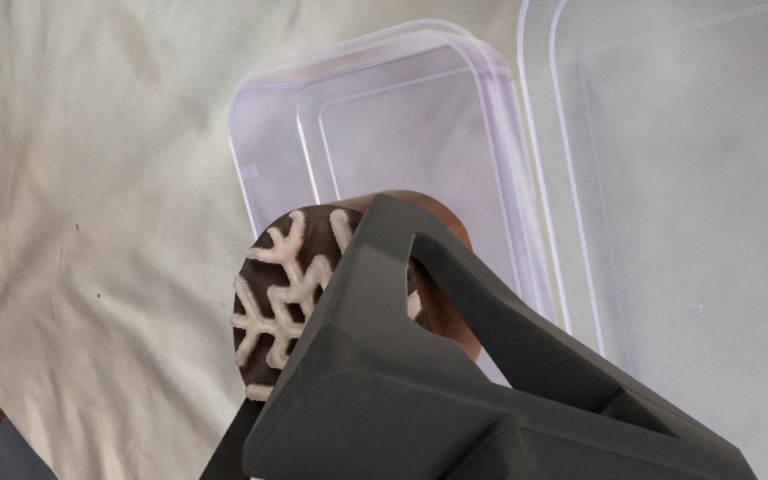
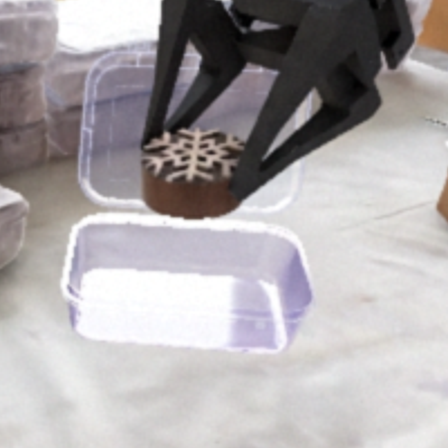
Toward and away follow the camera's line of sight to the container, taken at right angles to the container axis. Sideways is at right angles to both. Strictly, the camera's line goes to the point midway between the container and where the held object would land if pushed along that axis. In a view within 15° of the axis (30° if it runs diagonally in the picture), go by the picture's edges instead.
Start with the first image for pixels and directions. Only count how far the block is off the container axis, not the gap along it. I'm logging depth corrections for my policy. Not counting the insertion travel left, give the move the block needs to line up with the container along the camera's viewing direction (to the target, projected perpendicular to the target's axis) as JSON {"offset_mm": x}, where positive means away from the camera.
{"offset_mm": 19.8}
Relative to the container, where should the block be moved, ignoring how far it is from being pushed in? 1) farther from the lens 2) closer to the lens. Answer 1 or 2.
1
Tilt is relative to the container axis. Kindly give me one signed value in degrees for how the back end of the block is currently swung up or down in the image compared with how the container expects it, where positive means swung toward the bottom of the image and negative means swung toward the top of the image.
-8°
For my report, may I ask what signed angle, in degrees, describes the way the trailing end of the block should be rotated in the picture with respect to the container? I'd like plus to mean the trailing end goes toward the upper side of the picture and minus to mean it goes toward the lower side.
-8°
